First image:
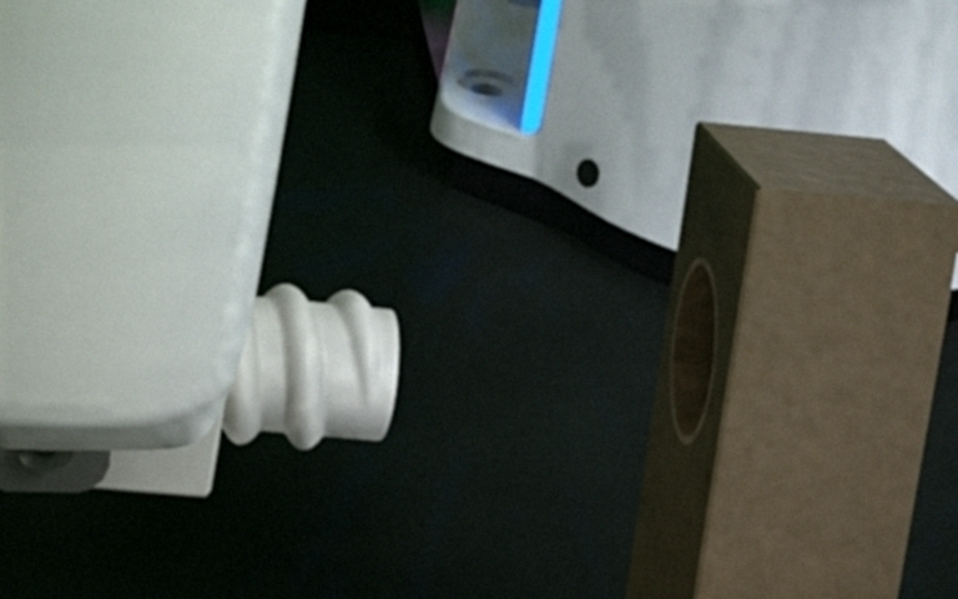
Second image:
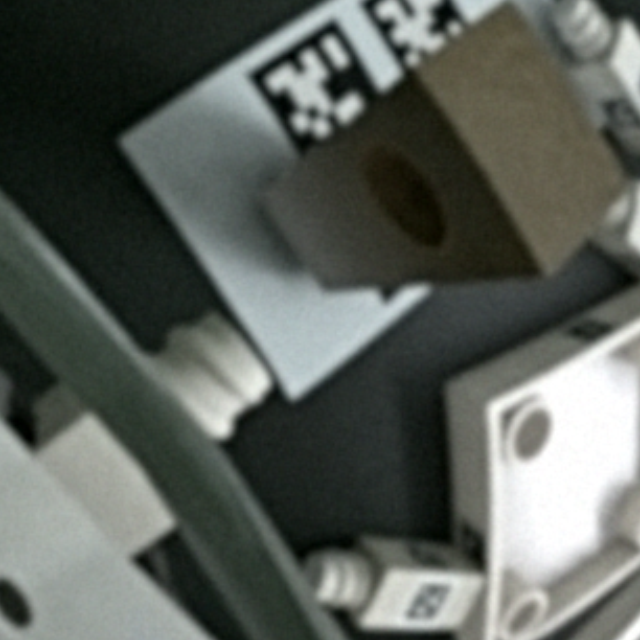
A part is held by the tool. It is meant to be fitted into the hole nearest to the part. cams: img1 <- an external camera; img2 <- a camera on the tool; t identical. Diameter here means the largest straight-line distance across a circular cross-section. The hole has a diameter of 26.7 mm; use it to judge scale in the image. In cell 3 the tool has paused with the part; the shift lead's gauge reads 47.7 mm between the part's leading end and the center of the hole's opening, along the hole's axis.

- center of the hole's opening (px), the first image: (693, 350)
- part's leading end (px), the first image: (385, 375)
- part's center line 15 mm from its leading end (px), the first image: (287, 366)
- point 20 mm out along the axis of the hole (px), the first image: (566, 340)
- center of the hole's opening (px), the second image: (403, 197)
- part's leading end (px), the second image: (241, 348)
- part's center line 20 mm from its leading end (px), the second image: (167, 408)
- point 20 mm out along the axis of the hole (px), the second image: (337, 250)
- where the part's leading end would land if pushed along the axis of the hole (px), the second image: (404, 221)
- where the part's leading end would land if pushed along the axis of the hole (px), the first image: (693, 399)
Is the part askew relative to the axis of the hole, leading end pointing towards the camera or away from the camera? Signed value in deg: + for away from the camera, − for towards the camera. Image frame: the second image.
1
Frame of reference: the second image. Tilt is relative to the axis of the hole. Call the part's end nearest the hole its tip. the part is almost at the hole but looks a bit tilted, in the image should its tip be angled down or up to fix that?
its tip should be angled down.
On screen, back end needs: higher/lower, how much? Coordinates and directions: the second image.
Higher, 3°
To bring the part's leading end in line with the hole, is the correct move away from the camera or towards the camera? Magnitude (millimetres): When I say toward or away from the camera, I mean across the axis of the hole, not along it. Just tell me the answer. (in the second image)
7.0 mm towards
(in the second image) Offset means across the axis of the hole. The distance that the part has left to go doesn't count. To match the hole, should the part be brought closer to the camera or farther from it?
Closer
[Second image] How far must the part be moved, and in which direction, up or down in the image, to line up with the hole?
4.0 mm up
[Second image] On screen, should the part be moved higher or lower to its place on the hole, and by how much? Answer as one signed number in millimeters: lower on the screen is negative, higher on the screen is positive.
+4.0 mm
